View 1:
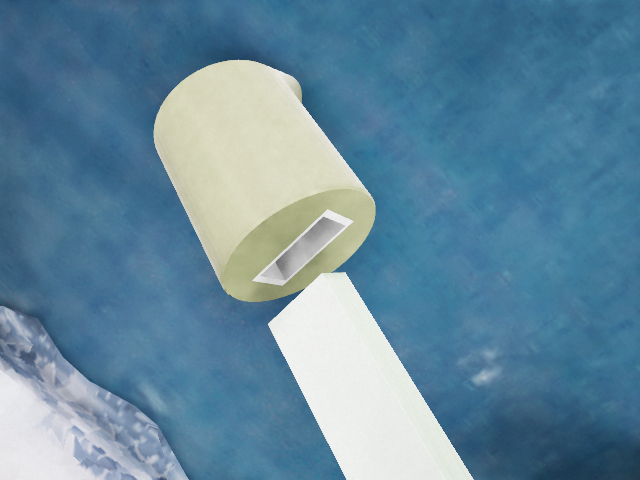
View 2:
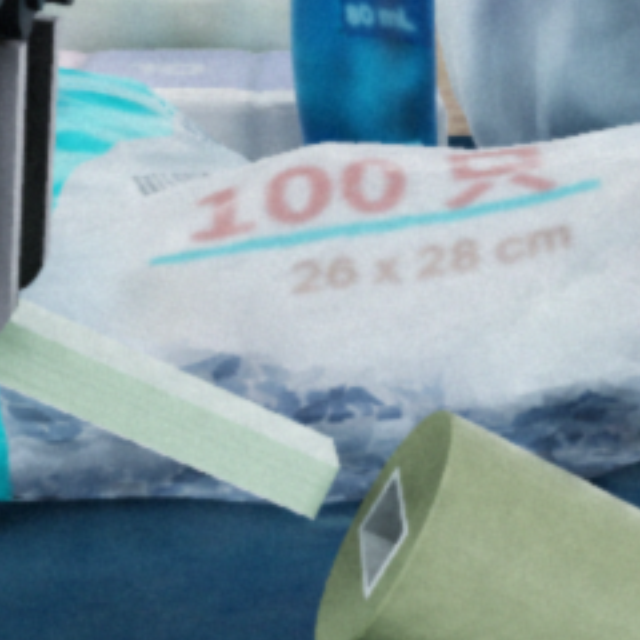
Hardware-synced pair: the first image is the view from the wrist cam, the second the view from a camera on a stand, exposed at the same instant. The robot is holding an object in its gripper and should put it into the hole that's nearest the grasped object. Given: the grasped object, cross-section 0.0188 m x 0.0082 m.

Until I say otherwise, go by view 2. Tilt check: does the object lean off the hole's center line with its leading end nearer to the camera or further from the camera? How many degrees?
3.0° nearer
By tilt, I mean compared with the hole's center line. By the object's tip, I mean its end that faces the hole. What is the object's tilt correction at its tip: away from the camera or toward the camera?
The tip needs 3.0° away from the camera.
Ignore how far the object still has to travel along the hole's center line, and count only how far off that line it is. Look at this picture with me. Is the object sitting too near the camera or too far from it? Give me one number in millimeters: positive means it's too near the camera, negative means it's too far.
-3.8 mm
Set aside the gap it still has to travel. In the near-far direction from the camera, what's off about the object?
It's too far from the camera.
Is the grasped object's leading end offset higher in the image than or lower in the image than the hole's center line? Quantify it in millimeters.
3.1 mm higher
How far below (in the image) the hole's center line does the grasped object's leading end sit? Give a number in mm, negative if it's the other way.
-3.1
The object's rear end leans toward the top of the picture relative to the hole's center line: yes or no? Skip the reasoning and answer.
No
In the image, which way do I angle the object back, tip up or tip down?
Tip down
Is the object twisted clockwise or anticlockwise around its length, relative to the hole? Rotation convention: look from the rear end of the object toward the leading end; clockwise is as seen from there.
Anticlockwise
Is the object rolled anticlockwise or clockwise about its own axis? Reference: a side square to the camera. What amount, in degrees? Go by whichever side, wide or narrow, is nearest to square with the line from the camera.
10.8° clockwise
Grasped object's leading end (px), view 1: (306,298)
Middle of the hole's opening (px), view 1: (303,250)
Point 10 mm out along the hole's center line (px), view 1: (324,285)
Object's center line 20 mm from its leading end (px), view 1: (352,381)
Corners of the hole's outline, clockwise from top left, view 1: (259,276), (323,216), (345,225), (285,280)
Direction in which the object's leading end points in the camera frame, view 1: [-0.48, -0.78, 0.41]
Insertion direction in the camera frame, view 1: [-0.48, -0.74, 0.46]
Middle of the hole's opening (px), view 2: (382,530)
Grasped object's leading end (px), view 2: (323,477)
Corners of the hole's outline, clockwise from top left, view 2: (395,475), (403,532), (367,589), (362,528)
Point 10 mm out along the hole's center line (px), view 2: (319,500)
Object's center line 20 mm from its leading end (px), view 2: (190,418)
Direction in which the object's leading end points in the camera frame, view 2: [0.84, 0.42, 0.35]
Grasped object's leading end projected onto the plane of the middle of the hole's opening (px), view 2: (386,508)
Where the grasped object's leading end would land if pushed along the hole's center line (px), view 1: (285,262)
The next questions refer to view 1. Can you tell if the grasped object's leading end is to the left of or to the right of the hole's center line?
Left
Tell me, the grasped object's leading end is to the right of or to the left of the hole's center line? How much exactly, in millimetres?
4.9 mm left
